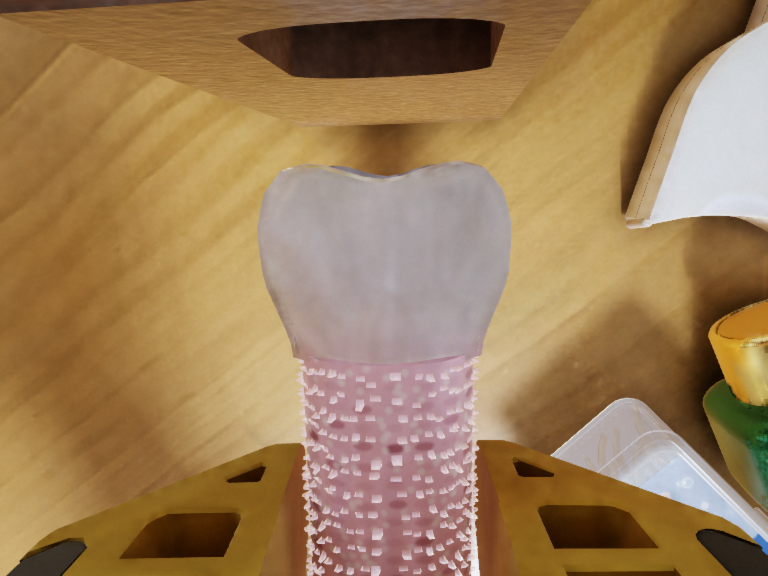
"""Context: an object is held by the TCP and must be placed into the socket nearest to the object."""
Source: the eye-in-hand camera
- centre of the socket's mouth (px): (380, 54)
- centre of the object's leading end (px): (384, 163)
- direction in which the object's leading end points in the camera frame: [-0.02, -0.98, -0.20]
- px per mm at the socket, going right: 7.9
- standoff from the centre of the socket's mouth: 14 mm
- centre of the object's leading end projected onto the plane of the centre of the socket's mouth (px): (382, 51)
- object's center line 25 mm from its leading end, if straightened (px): (389, 351)
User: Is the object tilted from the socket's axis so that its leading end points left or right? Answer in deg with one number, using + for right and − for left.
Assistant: +0.4
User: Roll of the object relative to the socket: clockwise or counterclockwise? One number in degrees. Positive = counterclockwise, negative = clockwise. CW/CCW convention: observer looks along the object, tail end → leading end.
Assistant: -5.0
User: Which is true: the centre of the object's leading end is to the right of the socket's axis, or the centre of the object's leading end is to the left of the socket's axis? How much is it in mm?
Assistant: 0 mm
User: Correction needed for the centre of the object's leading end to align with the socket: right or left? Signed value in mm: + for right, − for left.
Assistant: 0
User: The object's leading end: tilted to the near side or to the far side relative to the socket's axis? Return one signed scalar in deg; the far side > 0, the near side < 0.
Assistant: -1.3
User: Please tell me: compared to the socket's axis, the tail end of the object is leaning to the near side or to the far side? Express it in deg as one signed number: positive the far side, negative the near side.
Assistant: +1.3
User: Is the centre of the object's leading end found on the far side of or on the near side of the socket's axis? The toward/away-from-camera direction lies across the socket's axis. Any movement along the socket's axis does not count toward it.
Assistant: near side
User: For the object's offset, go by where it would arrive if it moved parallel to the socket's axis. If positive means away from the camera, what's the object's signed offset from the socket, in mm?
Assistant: -2 mm
